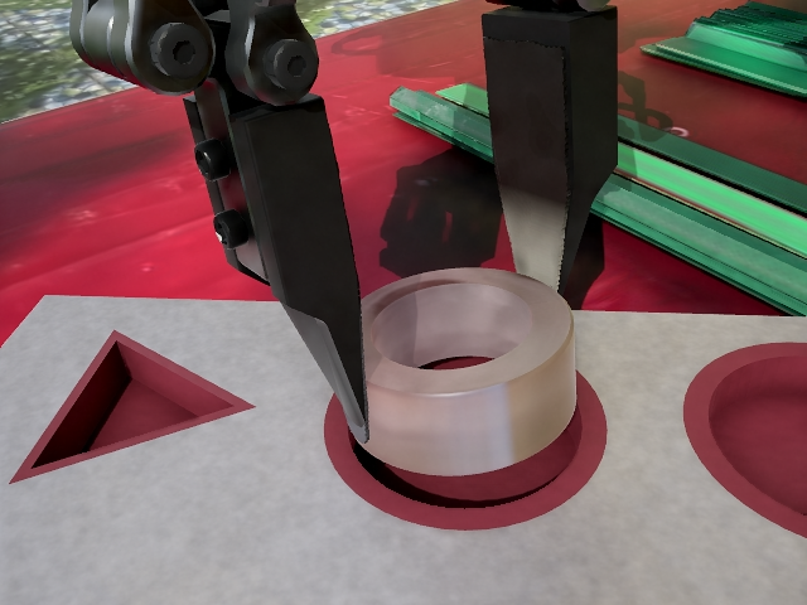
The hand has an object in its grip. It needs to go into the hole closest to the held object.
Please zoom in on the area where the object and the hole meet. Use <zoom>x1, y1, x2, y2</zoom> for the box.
<zoom>170, 185, 590, 605</zoom>
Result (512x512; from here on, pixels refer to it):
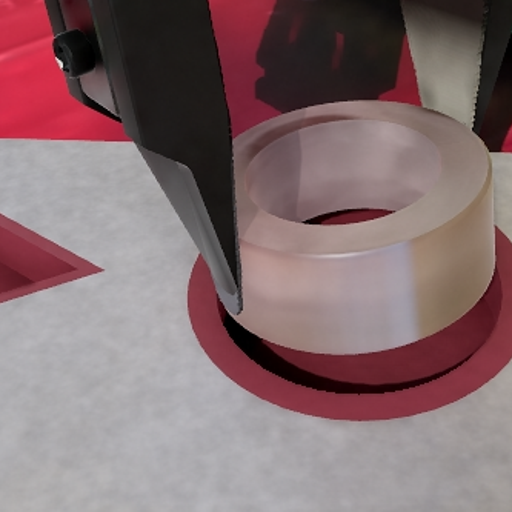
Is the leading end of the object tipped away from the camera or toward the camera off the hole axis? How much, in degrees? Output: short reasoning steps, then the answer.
If it were straight, the object would be seen about 48° from end-on
It's seen about 53° from end-on
Its back end leans 53 - 48 = 5° away from the camera, so its leading end points toward the camera
=> Toward, 5 degrees
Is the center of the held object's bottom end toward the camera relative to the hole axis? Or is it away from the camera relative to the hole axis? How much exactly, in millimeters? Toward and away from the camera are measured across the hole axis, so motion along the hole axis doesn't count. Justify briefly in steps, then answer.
Leading end at (353, 261), hole at (357, 282)
Gap along the axis ≈ 4.3 mm
Pushed straight in, it lands at (353, 281)
Its miss has a component of 0.6 px away from the camera
Scale that way ≈ 4.52 px/mm
Offset = 0.6 / 4.52 = 0.1 mm
=> Away, 0.1 mm
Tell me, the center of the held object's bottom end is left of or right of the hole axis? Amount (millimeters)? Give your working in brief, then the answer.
Leading end at (353, 261), hole at (357, 282)
Gap along the axis ≈ 4.3 mm
Pushed straight in, it lands at (353, 281)
Its miss has a component of 3.6 px left
Scale that way ≈ 6.51 px/mm
Offset = 3.6 / 6.51 = 0.6 mm
=> Left, 0.6 mm
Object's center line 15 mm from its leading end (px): (343, 177)
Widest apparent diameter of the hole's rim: 285 px
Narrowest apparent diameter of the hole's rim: 200 px
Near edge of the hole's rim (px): (359, 394)
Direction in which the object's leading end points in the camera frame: [0.13, 0.86, 0.49]
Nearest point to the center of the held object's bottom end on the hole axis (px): (357, 261)
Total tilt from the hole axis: 7 degrees
